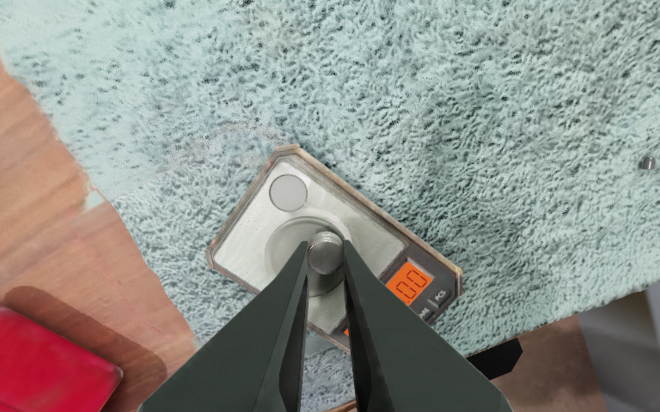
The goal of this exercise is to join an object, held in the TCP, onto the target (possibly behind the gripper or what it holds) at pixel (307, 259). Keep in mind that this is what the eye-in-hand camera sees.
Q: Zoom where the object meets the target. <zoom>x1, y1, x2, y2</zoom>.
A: <zoom>260, 100, 480, 320</zoom>
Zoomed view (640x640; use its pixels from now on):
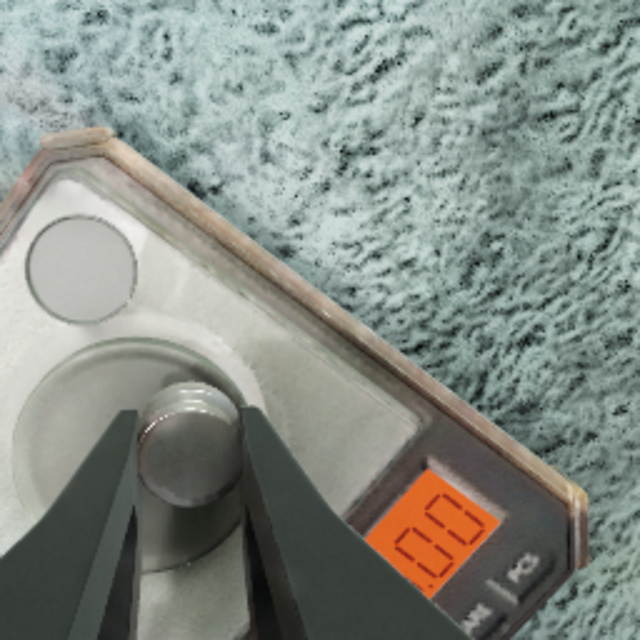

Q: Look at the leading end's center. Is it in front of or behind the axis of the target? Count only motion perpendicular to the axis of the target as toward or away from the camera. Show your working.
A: Leading end at (190, 428), target at (136, 462)
Gap along the axis ≈ 8.9 mm
Pushed straight on, it lands at (190, 408)
Its miss has a component of 59.0 px toward the viewer
Scale that way ≈ 5.17 px/mm
Offset = 59.0 / 5.17 = 11.4 mm
So: In front
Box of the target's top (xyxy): [10, 341, 260, 573]
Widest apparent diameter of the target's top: 251 px
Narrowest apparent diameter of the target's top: 230 px
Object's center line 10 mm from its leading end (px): (189, 457)
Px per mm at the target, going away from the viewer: 5.1
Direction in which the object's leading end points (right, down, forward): [-0.01, -0.28, 0.96]
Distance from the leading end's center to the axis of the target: 14.3 mm
